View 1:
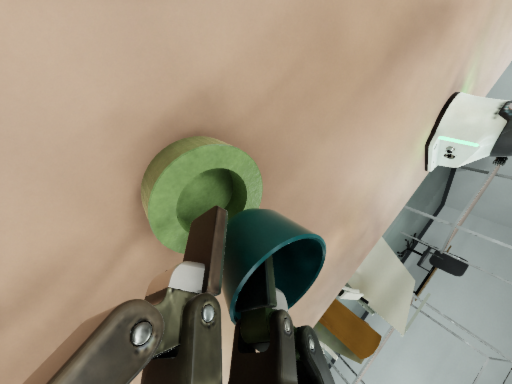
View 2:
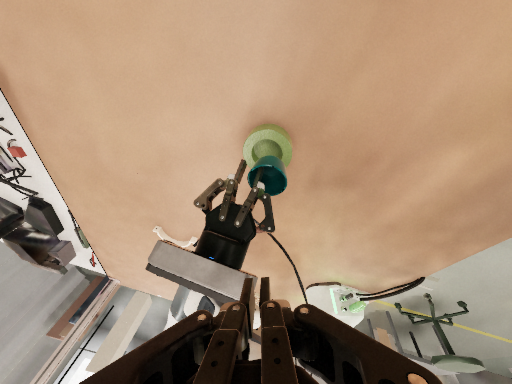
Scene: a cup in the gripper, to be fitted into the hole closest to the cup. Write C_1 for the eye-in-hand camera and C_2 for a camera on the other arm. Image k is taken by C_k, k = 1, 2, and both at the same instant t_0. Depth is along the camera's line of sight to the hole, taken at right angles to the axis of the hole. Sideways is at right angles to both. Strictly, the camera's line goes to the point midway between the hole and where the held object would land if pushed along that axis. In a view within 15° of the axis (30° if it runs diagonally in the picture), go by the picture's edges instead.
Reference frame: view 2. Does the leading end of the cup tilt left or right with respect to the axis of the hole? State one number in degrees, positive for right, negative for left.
+1

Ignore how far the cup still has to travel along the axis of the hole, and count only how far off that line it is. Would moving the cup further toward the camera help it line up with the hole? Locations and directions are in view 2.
Yes

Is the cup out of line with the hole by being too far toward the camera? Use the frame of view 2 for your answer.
No

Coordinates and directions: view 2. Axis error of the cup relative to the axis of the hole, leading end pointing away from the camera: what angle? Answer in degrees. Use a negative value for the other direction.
-5
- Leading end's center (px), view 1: [245, 234]
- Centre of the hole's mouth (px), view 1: [215, 204]
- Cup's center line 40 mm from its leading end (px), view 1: [279, 277]
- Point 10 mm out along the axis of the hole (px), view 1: [221, 209]
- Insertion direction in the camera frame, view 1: [-0.58, -0.38, 0.72]
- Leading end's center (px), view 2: [270, 166]
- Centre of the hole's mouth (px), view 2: [266, 154]
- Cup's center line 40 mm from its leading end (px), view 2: [267, 179]
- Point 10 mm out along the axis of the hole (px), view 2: [266, 156]
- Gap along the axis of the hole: 34.1 mm
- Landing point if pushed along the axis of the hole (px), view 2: [272, 157]
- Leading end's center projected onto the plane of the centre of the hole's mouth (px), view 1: [223, 212]

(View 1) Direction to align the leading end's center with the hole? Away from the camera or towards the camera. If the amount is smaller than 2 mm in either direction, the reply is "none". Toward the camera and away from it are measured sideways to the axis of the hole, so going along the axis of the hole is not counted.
Towards

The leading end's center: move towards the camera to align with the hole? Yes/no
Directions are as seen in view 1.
Yes
